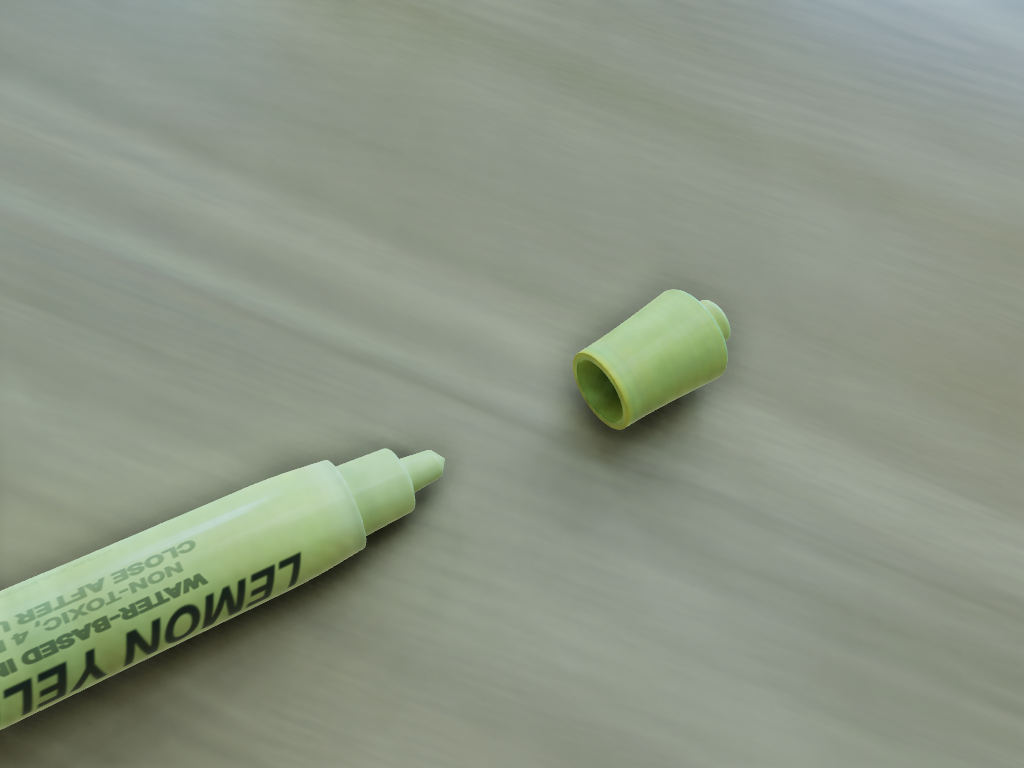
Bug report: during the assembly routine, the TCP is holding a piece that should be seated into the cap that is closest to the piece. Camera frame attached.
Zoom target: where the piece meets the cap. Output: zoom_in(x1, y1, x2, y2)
zoom_in(280, 260, 680, 660)
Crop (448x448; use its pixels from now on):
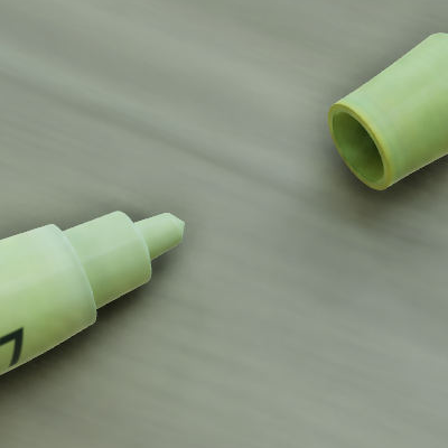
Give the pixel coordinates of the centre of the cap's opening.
(357, 147)
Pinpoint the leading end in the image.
(184, 222)
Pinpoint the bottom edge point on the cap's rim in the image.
(378, 182)
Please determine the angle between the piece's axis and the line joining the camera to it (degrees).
71
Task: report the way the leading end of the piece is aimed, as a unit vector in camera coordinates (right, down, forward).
[0.84, -0.36, 0.42]
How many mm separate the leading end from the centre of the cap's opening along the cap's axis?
28.7 mm
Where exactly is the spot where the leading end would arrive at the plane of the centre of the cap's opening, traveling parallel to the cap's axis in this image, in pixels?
(330, 134)
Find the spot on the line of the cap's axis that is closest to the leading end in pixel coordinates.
(207, 240)
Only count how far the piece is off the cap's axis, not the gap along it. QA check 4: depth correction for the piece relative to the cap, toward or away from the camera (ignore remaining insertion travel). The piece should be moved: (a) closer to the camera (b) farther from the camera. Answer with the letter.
a
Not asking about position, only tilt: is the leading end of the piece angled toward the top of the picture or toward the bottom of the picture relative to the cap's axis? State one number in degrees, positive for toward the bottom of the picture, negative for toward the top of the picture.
7
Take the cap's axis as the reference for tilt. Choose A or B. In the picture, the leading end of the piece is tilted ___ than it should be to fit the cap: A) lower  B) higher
A
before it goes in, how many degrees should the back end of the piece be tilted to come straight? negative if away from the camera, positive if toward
-6°
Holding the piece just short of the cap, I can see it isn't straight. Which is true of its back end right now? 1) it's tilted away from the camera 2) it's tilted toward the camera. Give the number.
2
